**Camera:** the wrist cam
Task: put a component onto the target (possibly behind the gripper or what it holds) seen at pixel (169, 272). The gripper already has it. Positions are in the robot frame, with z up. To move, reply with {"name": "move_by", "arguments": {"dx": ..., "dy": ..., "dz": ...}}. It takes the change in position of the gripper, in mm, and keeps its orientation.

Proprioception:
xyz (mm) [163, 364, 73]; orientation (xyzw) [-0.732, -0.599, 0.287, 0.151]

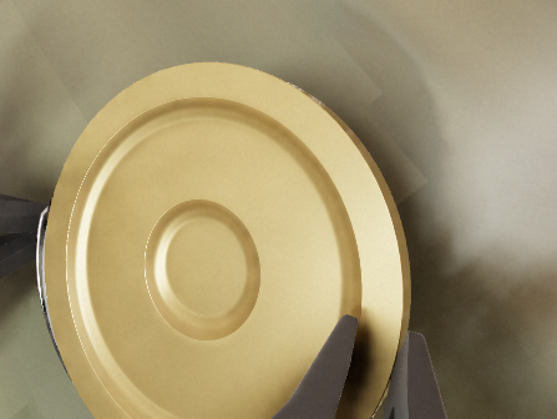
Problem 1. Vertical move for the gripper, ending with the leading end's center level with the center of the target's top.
{"name": "move_by", "arguments": {"dx": 0, "dy": 0, "dz": -8}}
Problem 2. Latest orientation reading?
[-0.732, -0.599, 0.287, 0.151]
